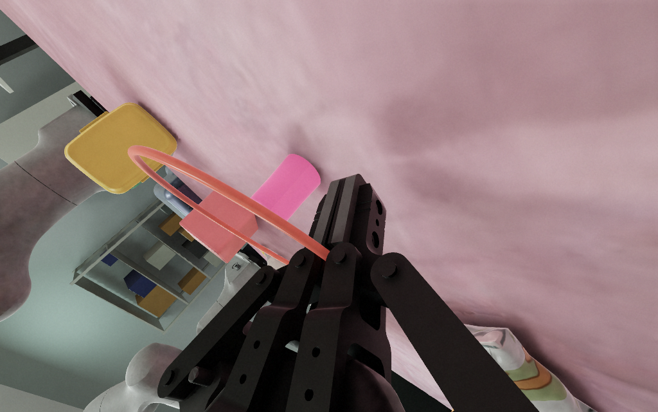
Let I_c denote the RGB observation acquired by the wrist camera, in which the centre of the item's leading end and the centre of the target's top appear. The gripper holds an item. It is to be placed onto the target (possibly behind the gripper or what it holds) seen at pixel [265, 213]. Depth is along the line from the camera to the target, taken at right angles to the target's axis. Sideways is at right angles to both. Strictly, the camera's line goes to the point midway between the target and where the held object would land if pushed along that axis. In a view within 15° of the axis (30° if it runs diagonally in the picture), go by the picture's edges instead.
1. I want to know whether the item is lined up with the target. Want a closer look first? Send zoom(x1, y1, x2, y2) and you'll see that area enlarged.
zoom(60, 30, 430, 400)
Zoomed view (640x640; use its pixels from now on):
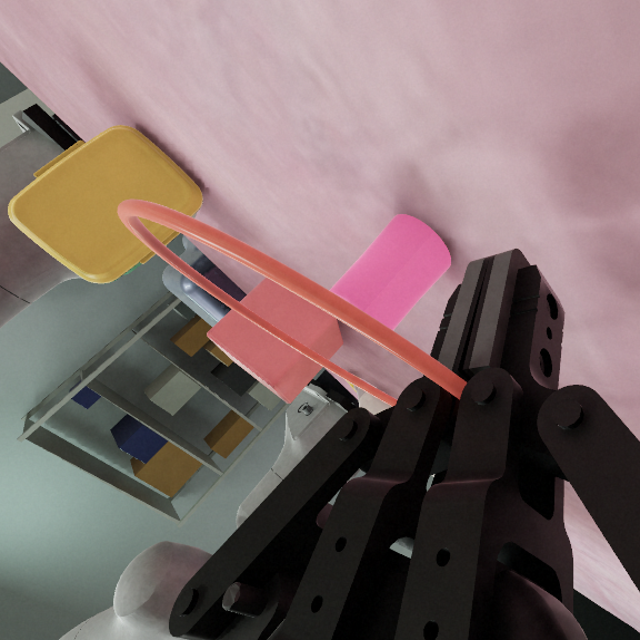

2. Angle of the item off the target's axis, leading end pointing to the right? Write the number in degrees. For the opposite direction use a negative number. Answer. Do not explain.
-8.3

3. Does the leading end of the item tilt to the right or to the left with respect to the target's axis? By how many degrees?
8.3° left

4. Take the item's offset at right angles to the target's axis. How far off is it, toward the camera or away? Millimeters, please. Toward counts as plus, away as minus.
+15 mm

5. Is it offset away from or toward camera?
Toward

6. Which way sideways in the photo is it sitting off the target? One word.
right

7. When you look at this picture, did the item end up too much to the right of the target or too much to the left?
right

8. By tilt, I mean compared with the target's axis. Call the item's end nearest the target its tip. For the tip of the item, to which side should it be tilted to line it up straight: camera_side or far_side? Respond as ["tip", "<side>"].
["tip", "far_side"]
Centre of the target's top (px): [355, 318]
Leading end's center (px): [342, 348]
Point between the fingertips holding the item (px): [507, 295]
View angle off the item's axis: 83.5°
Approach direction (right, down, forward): [0.56, -0.72, 0.41]
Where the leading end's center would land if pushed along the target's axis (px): [369, 316]
